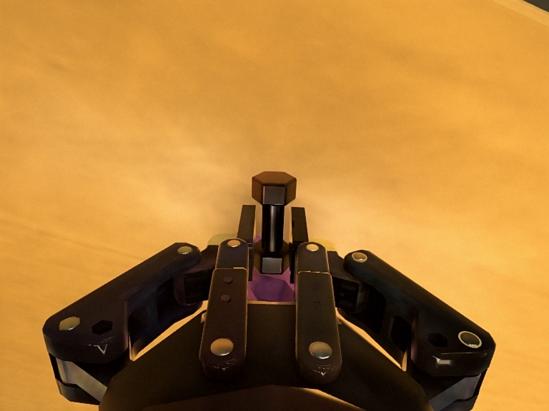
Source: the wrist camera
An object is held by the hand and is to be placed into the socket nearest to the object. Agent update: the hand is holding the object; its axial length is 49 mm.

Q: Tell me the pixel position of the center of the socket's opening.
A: [273, 291]
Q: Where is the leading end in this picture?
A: [271, 266]
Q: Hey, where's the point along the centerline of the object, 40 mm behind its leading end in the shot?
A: [273, 195]
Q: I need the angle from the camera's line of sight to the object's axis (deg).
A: 58°
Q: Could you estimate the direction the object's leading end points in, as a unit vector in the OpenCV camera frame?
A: [-0.03, 0.92, 0.40]
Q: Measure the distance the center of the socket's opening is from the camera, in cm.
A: 21.2 cm
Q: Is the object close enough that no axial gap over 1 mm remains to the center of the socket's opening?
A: No
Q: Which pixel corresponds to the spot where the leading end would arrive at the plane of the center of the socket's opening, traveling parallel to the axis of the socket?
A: [264, 286]
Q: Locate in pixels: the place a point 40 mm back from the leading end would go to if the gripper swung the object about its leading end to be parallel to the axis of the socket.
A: [294, 199]
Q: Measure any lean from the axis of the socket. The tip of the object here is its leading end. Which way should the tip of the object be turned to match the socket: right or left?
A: Left
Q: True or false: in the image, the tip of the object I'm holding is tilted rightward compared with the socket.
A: True
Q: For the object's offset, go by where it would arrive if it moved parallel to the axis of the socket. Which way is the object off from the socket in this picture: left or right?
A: left
